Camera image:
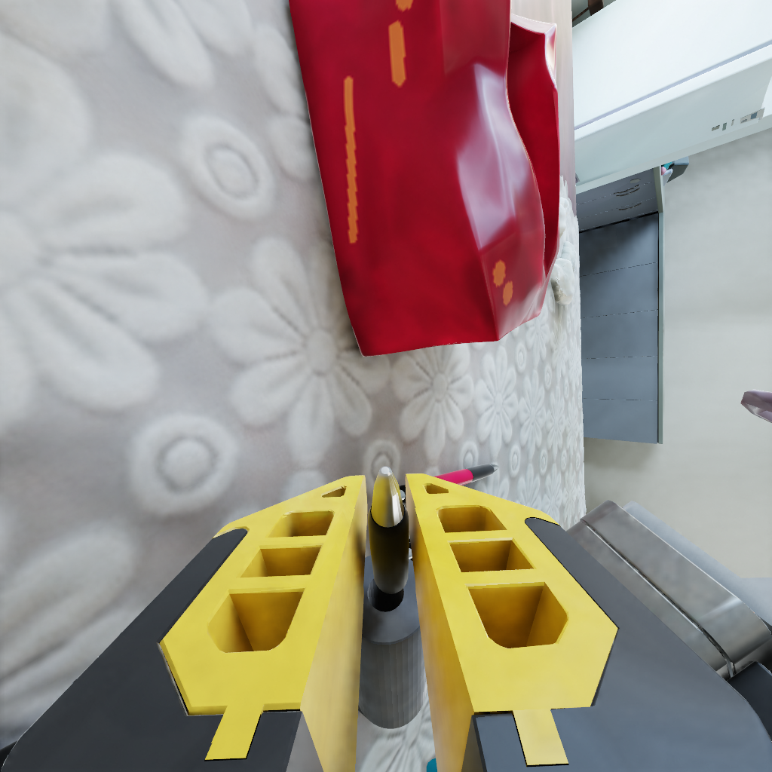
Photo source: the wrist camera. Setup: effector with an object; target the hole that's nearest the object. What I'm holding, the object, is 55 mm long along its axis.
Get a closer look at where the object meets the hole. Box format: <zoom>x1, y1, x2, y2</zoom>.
<zoom>310, 460, 490, 640</zoom>
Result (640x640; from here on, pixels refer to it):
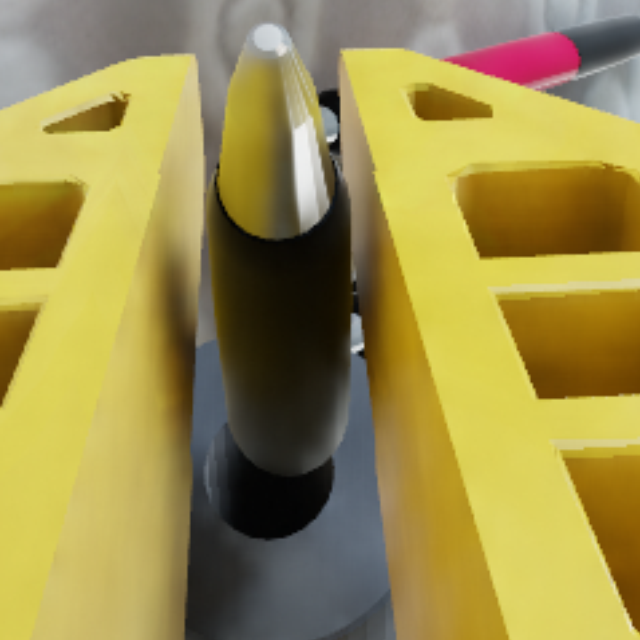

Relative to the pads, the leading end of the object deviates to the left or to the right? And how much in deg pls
0°

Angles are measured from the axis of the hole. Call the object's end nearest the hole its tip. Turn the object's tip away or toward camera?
toward

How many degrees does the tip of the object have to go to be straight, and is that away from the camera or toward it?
16°, toward the camera
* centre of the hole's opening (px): (267, 469)
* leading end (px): (286, 405)
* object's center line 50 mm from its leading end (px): (270, 91)
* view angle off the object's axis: 18°
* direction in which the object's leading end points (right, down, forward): [0.03, 0.73, 0.68]
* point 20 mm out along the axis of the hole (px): (258, 319)
